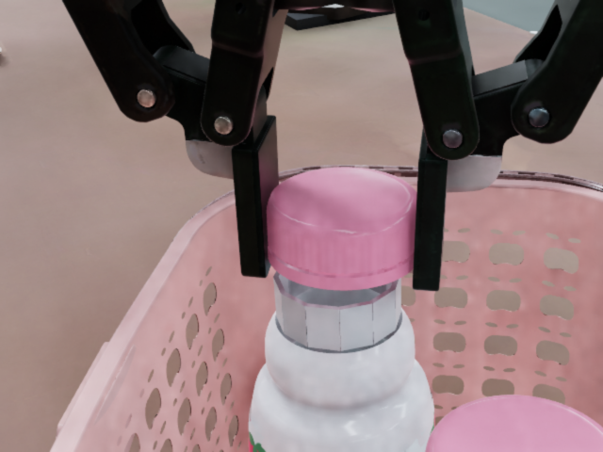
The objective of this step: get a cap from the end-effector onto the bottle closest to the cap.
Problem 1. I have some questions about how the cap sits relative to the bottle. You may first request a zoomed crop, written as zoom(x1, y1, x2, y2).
zoom(250, 80, 540, 370)
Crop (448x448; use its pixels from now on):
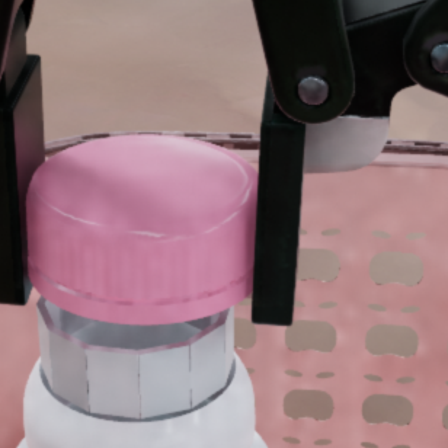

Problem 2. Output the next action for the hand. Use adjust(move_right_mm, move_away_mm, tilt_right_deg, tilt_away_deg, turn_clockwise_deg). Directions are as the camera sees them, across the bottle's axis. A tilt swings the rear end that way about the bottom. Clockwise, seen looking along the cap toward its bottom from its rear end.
adjust(-1.9, 2.9, 0, -1, 0)

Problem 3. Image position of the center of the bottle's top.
(134, 298)

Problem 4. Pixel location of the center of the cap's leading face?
(145, 263)

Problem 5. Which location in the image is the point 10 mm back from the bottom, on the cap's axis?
(144, 211)

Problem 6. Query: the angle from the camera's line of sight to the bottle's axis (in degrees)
59

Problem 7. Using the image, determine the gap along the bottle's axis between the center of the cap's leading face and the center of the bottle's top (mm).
9

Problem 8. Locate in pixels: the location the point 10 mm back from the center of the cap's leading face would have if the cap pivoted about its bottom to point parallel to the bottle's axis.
(144, 212)

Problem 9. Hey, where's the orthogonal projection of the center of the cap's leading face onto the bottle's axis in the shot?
(133, 255)
